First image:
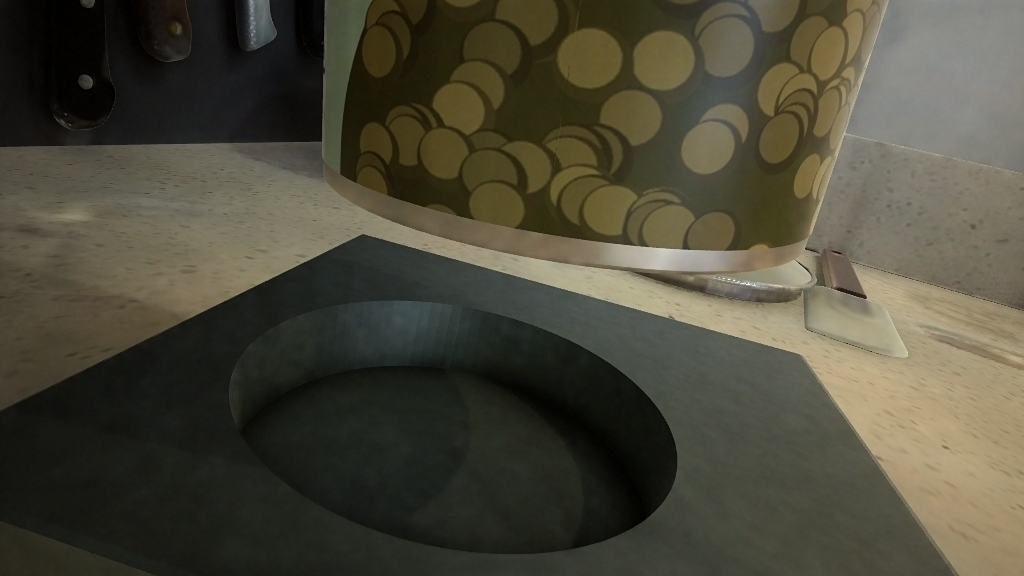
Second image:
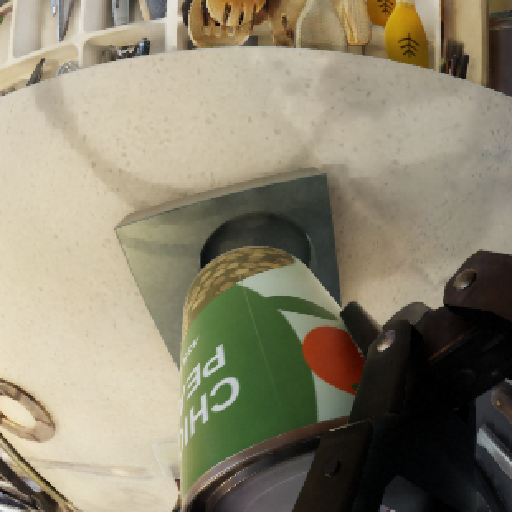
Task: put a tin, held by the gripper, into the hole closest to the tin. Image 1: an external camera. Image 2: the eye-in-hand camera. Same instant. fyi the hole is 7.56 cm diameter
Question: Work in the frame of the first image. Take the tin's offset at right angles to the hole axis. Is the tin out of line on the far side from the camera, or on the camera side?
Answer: On the far side from the camera, 4.6 mm.

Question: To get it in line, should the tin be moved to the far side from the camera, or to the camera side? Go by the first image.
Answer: To the camera side, 4.6 mm.

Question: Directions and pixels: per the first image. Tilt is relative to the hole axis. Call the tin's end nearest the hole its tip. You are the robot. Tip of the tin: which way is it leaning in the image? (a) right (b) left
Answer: a

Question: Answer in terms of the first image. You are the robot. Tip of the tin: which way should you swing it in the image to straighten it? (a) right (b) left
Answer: b

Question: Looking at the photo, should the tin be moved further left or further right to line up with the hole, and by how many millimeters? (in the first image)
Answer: Further left, 8.0 mm

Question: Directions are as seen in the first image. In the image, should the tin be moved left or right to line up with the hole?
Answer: Left

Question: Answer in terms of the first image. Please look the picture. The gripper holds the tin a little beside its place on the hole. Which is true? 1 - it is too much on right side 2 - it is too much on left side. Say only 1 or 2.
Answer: 1

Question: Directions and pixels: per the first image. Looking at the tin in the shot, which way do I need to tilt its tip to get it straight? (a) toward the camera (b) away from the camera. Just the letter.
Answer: a

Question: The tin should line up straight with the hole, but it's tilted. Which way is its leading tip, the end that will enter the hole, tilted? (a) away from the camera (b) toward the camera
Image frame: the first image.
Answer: a

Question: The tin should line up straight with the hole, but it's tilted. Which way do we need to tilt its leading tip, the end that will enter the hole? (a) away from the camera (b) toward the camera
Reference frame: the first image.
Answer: b
